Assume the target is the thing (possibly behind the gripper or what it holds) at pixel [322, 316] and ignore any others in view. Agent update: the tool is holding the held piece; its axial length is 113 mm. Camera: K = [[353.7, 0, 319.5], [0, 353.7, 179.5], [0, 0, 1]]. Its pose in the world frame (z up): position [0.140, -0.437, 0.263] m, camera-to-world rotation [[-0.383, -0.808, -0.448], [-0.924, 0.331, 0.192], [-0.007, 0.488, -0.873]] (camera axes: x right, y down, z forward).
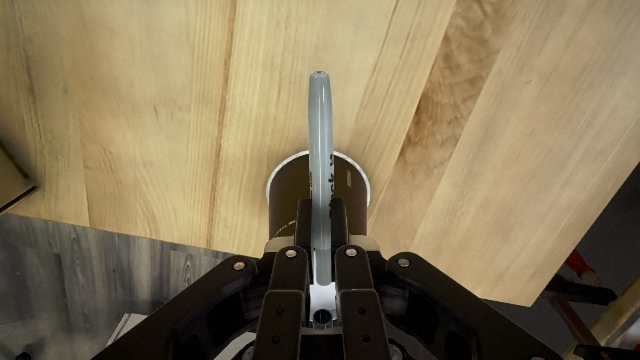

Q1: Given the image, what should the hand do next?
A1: Shift the held piece 1.8 mm to the left and 4.3 mm away from the viewer. Then guide it straight in.
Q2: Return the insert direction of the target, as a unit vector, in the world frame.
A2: [-0.94, 0.35, 0.00]
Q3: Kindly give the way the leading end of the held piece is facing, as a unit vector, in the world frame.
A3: [-0.93, 0.36, 0.00]
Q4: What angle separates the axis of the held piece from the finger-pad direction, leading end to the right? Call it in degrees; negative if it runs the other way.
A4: 0
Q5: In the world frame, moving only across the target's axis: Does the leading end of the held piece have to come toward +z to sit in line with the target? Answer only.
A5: No
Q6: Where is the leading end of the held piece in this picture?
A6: (324,279)
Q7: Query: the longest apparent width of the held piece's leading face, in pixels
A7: 16
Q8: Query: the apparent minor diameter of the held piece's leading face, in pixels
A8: 12
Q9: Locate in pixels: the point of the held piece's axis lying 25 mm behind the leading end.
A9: (323,244)
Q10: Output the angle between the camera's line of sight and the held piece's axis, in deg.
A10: 45
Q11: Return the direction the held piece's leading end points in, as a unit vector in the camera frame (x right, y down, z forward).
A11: [0.02, 0.87, 0.49]
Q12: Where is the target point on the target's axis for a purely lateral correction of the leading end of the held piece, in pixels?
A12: (320,274)
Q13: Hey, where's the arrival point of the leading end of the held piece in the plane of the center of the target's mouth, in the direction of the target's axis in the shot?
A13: (325,322)
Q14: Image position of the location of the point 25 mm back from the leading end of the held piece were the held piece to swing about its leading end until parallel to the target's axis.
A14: (322,244)
